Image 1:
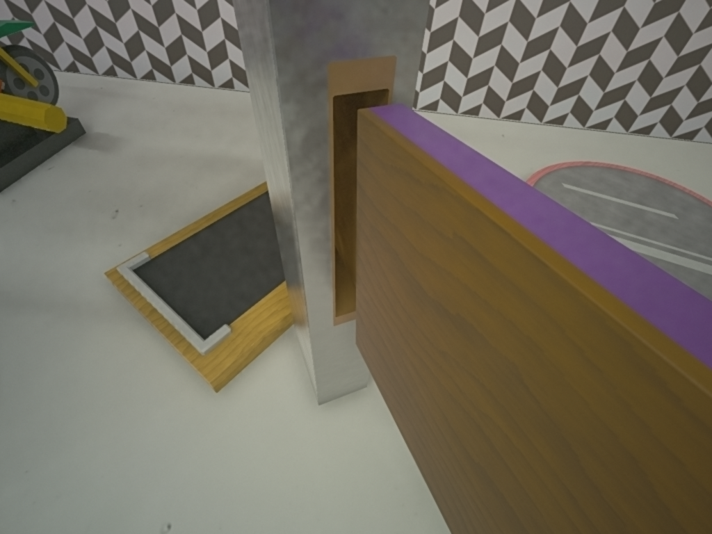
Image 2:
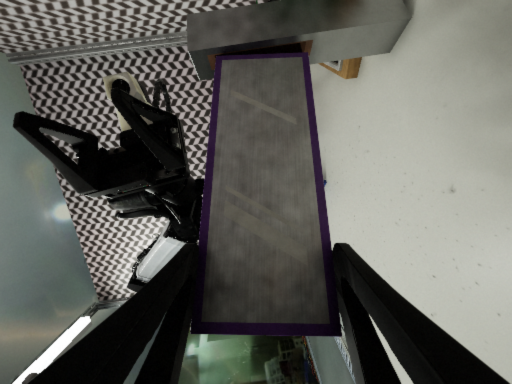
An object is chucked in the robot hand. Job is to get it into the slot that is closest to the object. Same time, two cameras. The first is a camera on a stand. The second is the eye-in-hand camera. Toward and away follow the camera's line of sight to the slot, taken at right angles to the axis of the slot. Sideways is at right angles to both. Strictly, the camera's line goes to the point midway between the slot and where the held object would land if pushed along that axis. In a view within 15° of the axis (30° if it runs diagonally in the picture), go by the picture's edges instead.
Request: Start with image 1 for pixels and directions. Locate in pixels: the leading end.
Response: (372, 254)

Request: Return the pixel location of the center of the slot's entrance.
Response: (354, 236)

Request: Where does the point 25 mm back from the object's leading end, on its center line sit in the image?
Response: (425, 330)

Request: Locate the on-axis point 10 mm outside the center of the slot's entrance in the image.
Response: (370, 263)

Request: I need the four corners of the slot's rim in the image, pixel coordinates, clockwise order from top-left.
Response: (332, 95), (389, 88), (365, 307), (335, 317)

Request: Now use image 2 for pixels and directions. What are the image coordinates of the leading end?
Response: (261, 59)

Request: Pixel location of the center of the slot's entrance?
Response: (260, 55)

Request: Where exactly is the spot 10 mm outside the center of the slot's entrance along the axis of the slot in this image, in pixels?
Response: (261, 64)

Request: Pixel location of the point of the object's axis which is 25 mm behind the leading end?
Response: (262, 84)

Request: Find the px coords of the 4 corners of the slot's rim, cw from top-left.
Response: (214, 55), (306, 41), (303, 55), (217, 68)

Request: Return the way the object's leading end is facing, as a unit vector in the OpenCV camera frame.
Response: [0.00, -0.95, 0.32]

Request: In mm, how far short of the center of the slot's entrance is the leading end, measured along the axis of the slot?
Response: 7 mm

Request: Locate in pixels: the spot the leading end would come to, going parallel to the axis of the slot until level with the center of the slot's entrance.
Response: (260, 53)

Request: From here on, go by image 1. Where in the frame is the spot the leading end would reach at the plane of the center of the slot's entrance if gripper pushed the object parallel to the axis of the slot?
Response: (361, 235)

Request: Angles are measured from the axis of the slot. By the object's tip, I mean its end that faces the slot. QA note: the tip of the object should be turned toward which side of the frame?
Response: Right

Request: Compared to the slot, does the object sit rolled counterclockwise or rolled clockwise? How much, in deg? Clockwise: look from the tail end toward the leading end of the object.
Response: 1° clockwise

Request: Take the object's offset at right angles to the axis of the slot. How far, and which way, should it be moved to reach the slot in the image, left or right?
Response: 2 mm left

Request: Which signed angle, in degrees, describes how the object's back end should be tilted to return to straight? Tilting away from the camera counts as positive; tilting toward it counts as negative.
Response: +6°

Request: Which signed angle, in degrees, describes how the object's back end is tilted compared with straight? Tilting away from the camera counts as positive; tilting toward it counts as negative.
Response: -6°

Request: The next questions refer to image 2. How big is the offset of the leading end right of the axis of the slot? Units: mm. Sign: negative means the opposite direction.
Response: 1
